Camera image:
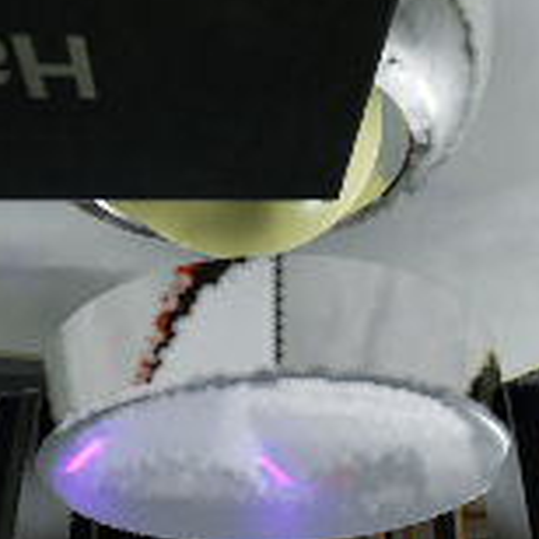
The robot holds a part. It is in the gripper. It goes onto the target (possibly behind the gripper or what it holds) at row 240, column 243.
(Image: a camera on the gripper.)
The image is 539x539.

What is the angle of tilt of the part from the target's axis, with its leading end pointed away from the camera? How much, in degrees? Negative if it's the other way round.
+9.9
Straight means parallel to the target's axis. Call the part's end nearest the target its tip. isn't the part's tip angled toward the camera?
no
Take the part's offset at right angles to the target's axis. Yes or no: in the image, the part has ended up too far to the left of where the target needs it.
No
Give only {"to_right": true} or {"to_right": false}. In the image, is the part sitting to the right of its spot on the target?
{"to_right": true}
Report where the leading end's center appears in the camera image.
[270, 385]
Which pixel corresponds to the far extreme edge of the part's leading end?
[271, 465]
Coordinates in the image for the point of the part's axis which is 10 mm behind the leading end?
[273, 450]
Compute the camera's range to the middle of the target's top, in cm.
12.4 cm
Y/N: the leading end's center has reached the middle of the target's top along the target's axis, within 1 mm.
No
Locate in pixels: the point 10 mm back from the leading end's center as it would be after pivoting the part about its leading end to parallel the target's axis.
[273, 453]
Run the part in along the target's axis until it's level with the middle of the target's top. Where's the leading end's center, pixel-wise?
[265, 250]
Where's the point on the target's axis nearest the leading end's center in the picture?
[247, 379]
